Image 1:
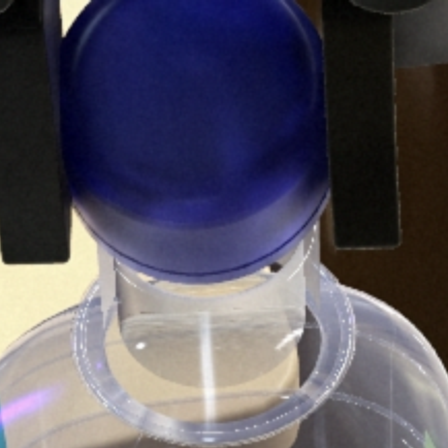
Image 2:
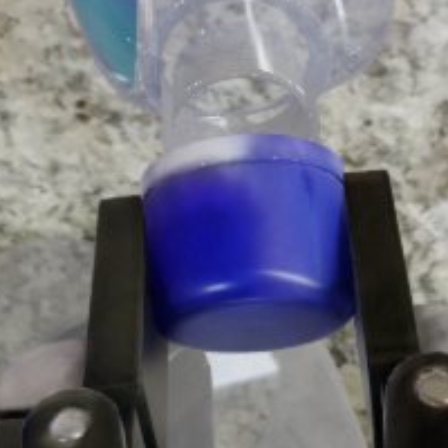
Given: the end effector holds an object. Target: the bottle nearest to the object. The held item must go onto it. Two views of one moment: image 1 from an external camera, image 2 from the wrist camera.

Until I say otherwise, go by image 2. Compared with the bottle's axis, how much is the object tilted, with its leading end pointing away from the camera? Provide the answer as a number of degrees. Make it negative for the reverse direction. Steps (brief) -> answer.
If it were straight, the object would be seen about 40° from end-on
It's seen about 65° from end-on
Its back end leans 65 - 40 = 25° further from the camera, so its leading end points nearer to the camera
Final answer: -25

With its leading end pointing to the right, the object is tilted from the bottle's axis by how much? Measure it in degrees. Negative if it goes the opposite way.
0

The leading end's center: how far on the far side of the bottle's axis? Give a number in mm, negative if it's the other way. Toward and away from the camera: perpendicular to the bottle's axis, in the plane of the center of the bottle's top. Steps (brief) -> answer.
Image 2: leading end at (242, 178), bottle at (241, 134)
Image 1: leading end at (199, 151), bottle at (207, 223)
Let g be the gap along the axis, d the offset away from image 2's camera, and s the offset to the right in image 2
s ≈ -0.5 mm
In image 2 it looks 6.6 mm out along the axis: 0.62 g + 0.79 d = 6.6
In image 1 it looks 8.0 mm out along the axis: 0.67 g - 0.74 d - 0.06 s = 8.0
Solving: g = 11.3 mm, d = -0.5 mm
Final answer: -0.5
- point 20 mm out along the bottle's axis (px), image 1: (200, 101)
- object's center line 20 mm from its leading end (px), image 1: (190, 94)
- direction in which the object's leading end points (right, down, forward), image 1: [0.10, 0.25, 0.96]
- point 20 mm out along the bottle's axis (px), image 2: (248, 219)
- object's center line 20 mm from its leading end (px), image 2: (252, 306)
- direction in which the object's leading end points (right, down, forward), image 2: [-0.06, -0.89, 0.45]
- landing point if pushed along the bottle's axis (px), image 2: (238, 132)
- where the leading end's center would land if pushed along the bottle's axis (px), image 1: (203, 220)
